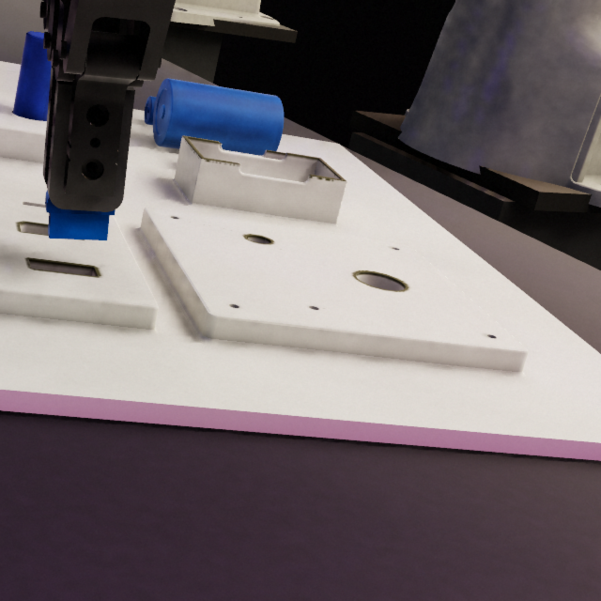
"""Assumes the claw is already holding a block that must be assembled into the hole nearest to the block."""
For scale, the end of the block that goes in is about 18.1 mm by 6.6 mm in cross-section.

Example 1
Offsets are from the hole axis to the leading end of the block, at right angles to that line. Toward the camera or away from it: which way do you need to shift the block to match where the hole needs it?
Toward
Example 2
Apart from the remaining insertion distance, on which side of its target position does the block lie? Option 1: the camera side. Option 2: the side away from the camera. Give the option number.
2
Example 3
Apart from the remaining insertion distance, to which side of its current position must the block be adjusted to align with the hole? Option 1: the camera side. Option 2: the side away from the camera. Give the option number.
1
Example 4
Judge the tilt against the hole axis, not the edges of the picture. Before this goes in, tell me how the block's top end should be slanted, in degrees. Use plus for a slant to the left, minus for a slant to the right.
-5°
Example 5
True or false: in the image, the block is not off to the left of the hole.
True
